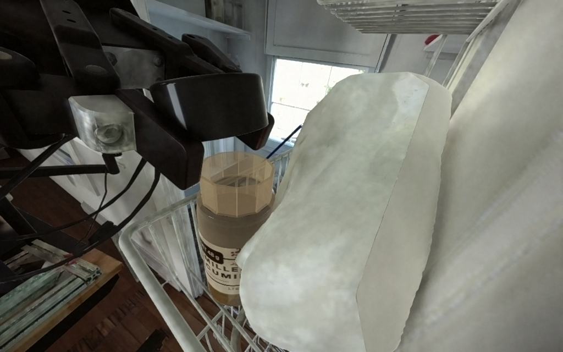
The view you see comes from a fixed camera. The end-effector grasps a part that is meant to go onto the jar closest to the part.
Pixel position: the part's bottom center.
(221, 130)
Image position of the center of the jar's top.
(237, 166)
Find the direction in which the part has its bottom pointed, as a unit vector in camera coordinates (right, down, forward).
[0.12, 0.90, 0.41]
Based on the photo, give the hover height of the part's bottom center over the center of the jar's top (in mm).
17.3 mm
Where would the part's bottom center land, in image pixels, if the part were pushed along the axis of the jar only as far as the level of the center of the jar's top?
(223, 163)
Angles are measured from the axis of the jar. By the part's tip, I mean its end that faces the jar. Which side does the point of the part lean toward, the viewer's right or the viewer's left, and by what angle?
The viewer's right, 12°
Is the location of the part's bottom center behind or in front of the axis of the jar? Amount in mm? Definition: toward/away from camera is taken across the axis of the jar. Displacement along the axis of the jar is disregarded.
Behind, 3.5 mm
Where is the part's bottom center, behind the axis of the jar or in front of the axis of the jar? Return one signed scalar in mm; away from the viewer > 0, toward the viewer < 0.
+3.5
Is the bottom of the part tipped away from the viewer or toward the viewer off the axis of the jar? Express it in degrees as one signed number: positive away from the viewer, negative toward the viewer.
-11
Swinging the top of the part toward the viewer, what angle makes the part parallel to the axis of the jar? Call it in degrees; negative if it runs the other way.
+11
